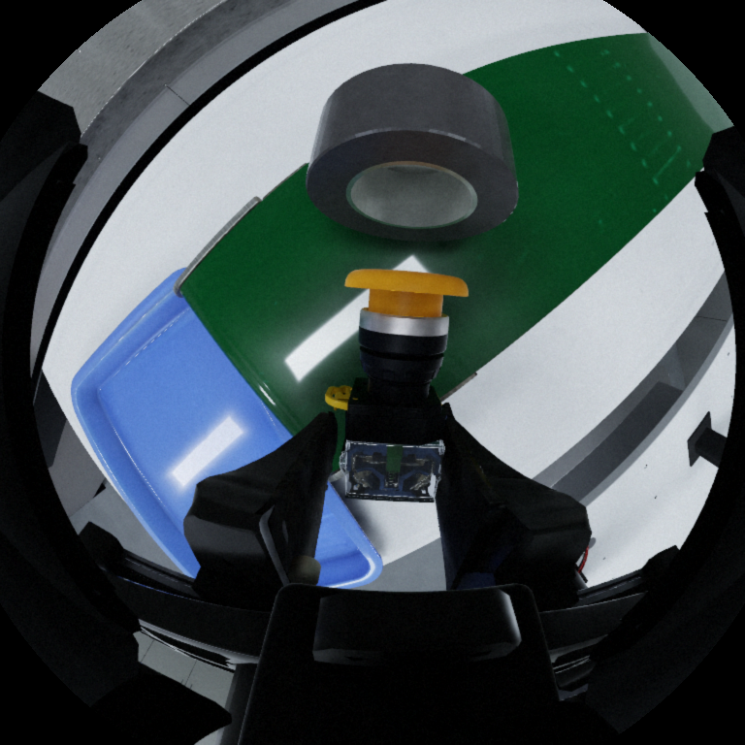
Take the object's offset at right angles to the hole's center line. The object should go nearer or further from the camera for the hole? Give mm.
Nearer, 4 mm.
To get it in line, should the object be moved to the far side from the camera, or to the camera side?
To the camera side, 4 mm.
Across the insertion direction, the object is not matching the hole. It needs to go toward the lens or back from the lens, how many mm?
Toward the lens, 4 mm.
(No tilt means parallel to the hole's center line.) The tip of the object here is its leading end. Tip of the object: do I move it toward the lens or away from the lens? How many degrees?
Away from the lens, 15°
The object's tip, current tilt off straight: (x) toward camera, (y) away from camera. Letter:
x
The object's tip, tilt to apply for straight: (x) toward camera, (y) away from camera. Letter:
y
